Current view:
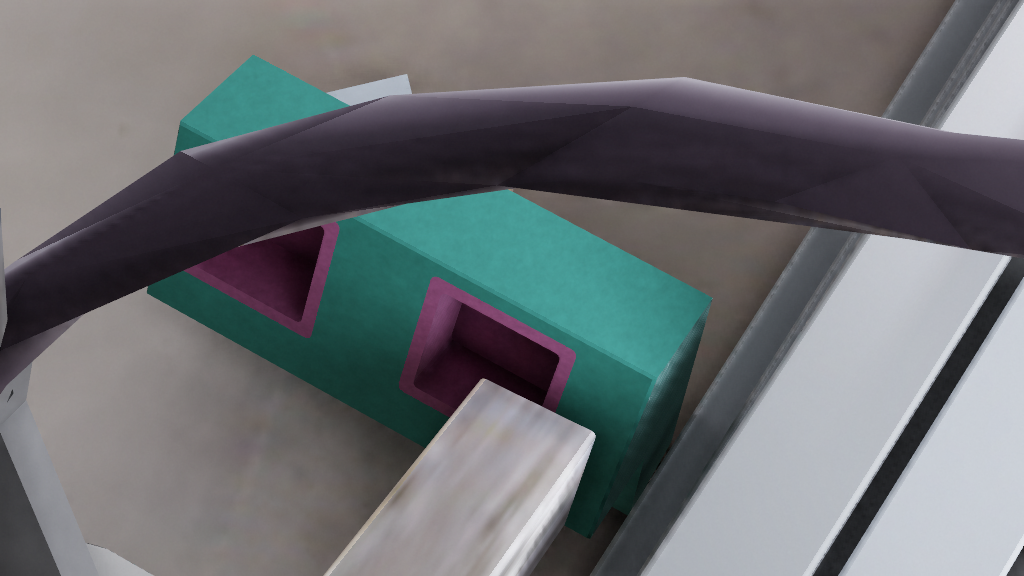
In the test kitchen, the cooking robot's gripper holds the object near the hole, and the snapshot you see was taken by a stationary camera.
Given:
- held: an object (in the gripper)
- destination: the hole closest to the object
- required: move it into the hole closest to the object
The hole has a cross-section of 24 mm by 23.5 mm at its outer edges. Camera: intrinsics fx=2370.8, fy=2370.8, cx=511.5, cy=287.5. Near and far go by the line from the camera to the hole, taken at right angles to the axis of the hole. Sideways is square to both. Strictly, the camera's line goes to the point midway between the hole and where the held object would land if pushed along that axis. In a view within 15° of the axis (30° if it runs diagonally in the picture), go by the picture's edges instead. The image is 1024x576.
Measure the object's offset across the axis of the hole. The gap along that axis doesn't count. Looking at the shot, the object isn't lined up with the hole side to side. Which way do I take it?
Left
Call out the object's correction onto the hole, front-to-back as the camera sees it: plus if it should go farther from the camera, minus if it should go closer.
-0.8 mm
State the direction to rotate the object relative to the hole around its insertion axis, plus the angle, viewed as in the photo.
clockwise, 2.6°
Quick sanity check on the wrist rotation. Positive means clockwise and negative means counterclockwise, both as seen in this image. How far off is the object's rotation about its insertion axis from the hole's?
-2.6°
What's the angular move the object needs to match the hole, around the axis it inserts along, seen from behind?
2.6 degrees clockwise
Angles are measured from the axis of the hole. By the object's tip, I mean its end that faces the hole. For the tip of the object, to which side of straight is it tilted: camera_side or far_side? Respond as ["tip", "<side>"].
["tip", "far_side"]
